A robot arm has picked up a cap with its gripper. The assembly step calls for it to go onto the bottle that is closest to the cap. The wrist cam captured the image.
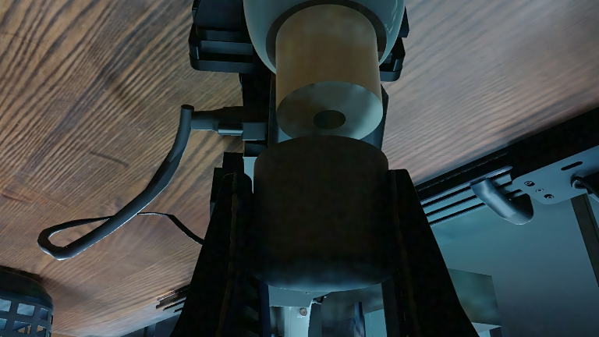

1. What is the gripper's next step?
Tilt the cap's tail end 4 degrees to the near side, pivoting on its leading end. Move the cap 3 mm right and 4 mm to the near side. Then push it straight on.
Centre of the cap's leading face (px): (320,168)
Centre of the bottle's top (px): (329,119)
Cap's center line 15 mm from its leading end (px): (322,227)
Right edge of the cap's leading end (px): (388,166)
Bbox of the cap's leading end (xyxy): [253, 135, 388, 195]
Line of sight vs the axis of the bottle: 54 degrees
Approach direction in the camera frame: [-0.01, -0.86, 0.51]
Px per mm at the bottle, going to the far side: 2.4
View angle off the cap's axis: 64 degrees
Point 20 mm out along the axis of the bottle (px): (332,192)
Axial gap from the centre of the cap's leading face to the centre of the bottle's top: 11 mm
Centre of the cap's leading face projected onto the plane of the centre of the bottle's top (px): (319,130)
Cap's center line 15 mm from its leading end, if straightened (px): (322,226)
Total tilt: 4 degrees
